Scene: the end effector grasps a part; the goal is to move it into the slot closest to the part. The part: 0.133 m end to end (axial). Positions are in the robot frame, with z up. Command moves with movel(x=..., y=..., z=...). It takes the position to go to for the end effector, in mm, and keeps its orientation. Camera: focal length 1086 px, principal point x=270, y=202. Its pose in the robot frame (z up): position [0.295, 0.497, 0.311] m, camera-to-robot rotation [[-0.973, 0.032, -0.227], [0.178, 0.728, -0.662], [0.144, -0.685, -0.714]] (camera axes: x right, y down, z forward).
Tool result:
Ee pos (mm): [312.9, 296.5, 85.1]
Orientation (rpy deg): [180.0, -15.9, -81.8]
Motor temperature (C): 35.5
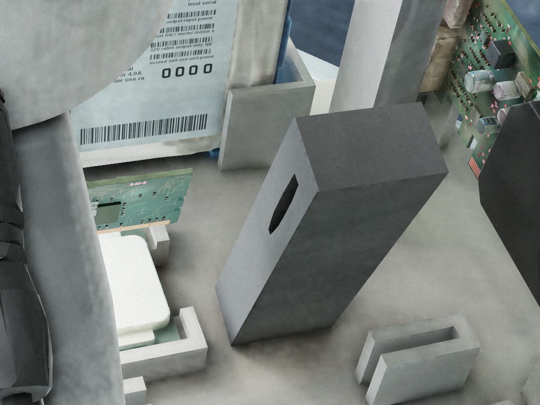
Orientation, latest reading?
[180.0, -15.9, -81.8]

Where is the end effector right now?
[312.9, 296.5, 85.1]

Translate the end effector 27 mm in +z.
movel(x=312.9, y=296.5, z=112.1)

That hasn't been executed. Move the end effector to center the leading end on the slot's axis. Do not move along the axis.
movel(x=310.9, y=309.8, z=89.9)
